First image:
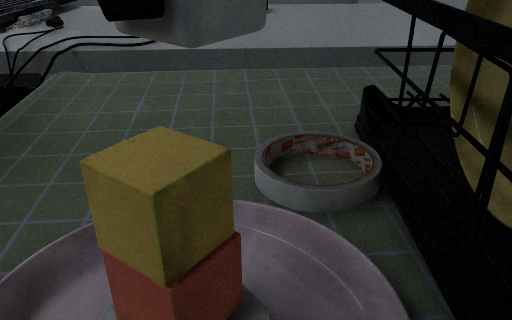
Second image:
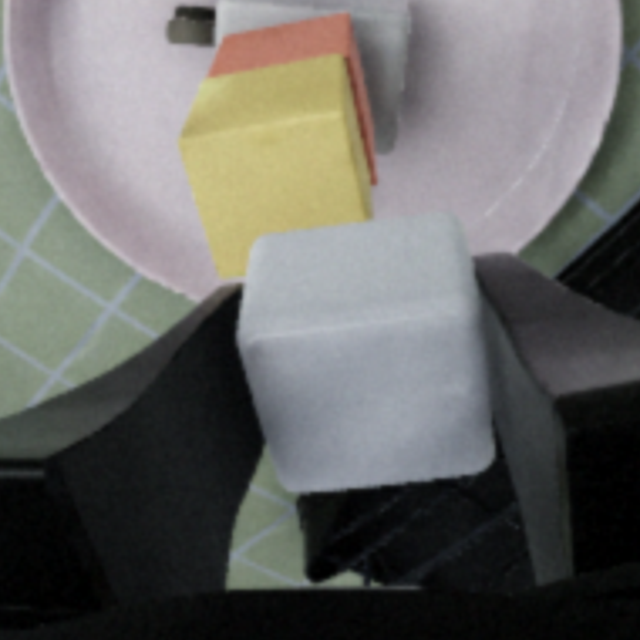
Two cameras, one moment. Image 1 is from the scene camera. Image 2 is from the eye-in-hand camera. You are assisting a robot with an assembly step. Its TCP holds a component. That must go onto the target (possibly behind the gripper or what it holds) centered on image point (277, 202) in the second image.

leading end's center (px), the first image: (192,32)

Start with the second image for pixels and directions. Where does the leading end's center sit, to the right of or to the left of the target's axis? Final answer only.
right

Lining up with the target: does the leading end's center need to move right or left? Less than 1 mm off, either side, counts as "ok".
left
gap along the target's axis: 35.0 mm
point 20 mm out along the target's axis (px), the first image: (149,93)

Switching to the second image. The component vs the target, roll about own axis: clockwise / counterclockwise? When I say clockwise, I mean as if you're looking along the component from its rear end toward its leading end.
clockwise

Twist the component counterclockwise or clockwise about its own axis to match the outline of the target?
counterclockwise
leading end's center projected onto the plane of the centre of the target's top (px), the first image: (200,137)
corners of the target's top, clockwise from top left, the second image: (174,140), (344,110), (376,258), (219,283)
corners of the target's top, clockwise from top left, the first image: (77,159), (159,123), (232,147), (153,194)
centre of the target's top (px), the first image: (156,153)
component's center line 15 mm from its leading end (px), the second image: (371,361)

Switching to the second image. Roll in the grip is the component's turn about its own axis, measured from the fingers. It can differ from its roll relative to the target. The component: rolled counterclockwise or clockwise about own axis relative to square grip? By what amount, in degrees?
1° clockwise
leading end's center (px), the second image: (368,303)
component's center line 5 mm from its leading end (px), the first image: (191,15)
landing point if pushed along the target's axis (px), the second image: (364,200)
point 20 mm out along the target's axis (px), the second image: (270,255)
